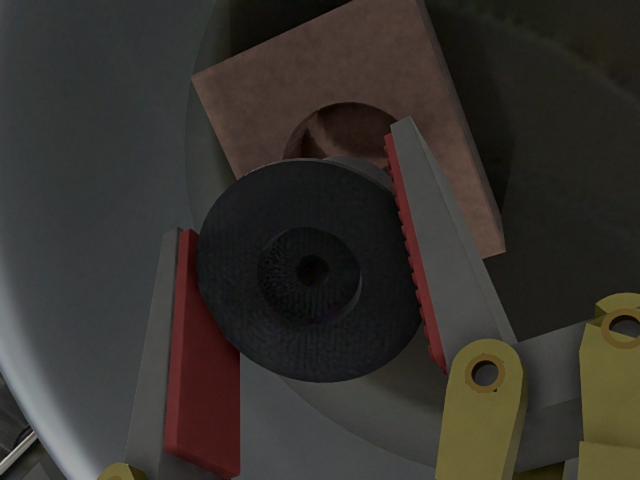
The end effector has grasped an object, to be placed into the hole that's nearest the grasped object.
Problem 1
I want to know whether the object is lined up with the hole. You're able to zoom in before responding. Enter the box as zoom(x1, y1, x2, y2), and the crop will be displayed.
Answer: zoom(180, 0, 510, 330)
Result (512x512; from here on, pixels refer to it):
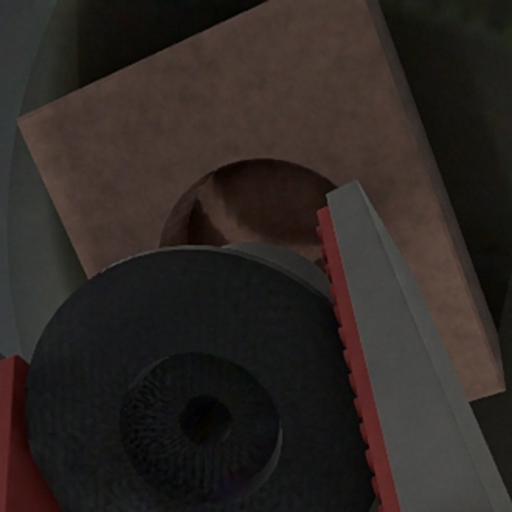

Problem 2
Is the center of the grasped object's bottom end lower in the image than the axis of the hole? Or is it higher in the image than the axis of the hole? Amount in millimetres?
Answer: Lower, 9.7 mm

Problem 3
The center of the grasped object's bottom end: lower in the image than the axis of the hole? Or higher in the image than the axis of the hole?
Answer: Lower

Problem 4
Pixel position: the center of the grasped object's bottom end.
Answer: (254, 338)

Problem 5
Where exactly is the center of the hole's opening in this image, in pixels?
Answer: (264, 270)

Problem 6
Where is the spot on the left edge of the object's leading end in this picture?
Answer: (158, 332)

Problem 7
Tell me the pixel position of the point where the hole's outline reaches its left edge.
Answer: (157, 264)

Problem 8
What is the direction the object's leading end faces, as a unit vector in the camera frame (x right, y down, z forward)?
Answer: [0.21, -0.33, 0.92]

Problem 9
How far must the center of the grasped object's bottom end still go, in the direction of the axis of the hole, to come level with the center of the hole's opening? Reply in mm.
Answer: 13.0 mm

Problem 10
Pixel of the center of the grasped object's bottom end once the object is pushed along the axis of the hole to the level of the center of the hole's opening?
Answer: (266, 318)
